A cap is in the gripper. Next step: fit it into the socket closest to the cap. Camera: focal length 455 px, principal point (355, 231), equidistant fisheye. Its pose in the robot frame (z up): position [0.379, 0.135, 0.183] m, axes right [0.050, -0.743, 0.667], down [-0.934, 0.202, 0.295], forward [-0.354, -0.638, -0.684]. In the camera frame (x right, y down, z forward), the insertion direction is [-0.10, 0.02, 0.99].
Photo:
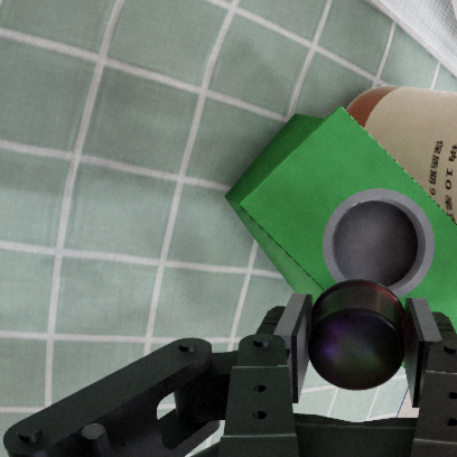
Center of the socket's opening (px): (379, 245)
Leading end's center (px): (358, 322)
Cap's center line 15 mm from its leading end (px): (356, 344)
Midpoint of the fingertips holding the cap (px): (357, 329)
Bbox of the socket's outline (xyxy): [332, 197, 425, 292]
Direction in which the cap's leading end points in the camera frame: [0.04, -0.29, 0.96]

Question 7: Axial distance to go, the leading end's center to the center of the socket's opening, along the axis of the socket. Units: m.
Hard to tell when looking along the axis: about 0.000 to 0.017 m. A side view would help.
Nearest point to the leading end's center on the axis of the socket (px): (384, 245)
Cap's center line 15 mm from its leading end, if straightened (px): (363, 330)
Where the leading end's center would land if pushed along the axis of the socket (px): (354, 317)

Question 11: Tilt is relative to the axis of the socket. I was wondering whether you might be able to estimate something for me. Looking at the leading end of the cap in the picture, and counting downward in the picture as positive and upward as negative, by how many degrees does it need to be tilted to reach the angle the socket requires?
+18°

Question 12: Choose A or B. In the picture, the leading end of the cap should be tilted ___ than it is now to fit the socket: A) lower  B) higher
A

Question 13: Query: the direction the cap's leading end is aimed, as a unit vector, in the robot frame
[-0.07, -0.70, -0.71]

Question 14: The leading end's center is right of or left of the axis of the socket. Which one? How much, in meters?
0.009 m left

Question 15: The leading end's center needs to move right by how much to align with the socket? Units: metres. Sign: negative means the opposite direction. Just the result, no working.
+0.009

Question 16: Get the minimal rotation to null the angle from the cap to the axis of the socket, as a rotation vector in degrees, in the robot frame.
[7, 13, -13]

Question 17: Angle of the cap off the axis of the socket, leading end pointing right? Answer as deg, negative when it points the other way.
+8

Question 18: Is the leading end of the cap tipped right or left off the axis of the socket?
Right

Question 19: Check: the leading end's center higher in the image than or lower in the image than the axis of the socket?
Lower

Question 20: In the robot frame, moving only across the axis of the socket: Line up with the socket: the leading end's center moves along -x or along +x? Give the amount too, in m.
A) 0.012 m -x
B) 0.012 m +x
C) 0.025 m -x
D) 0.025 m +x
D

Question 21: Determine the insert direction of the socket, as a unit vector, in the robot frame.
[-0.38, -0.55, -0.74]
